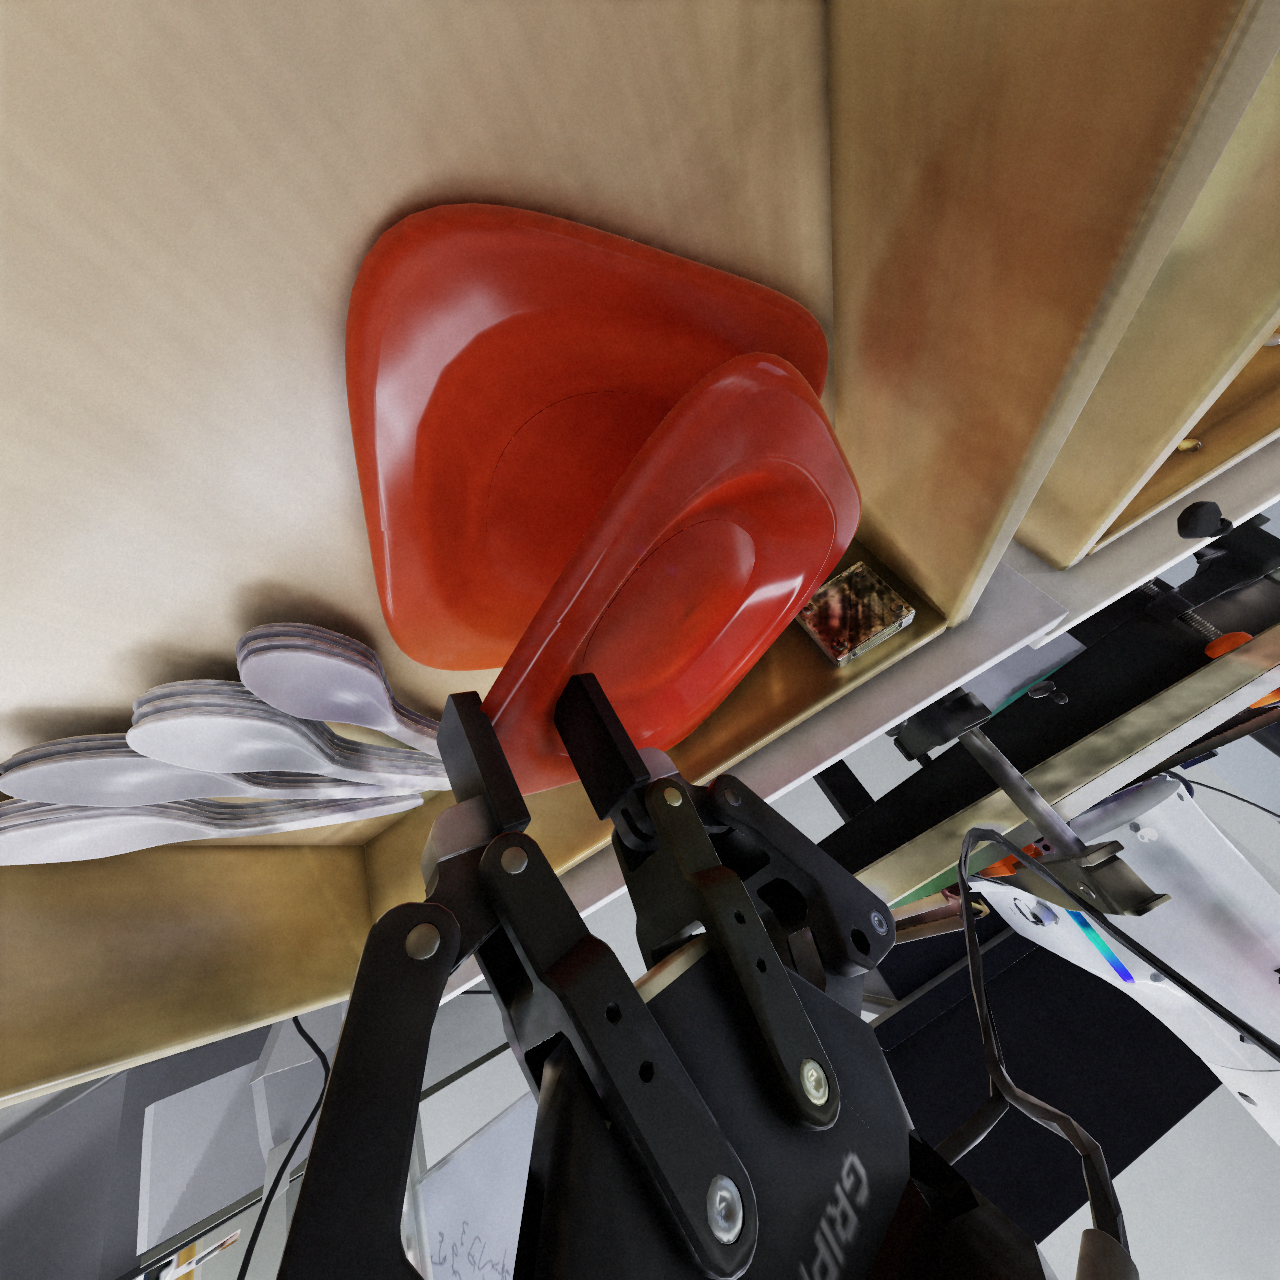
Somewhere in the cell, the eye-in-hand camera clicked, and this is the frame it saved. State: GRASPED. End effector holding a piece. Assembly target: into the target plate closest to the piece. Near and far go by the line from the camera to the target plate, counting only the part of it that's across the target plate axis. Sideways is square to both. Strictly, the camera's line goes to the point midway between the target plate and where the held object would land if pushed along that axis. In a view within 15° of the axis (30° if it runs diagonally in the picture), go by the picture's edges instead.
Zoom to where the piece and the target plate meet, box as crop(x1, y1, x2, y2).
crop(290, 70, 1020, 800)
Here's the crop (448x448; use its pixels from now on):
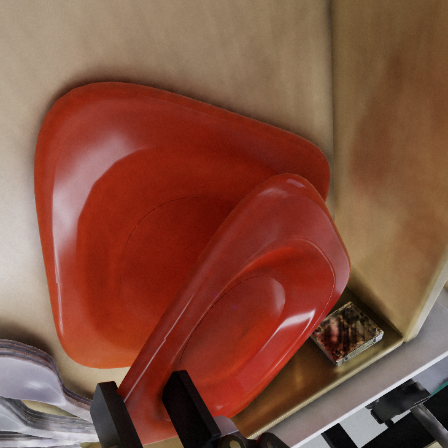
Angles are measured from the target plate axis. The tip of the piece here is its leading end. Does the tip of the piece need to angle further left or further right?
Further right
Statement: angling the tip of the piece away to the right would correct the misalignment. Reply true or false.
true
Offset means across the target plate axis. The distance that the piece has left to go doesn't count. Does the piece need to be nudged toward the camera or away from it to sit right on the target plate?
Toward it
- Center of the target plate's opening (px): (197, 279)
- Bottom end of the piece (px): (235, 334)
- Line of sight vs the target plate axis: 44°
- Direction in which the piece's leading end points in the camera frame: [-0.61, -0.64, 0.46]
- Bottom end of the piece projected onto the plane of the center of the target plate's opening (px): (211, 298)
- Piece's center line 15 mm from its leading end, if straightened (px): (247, 352)
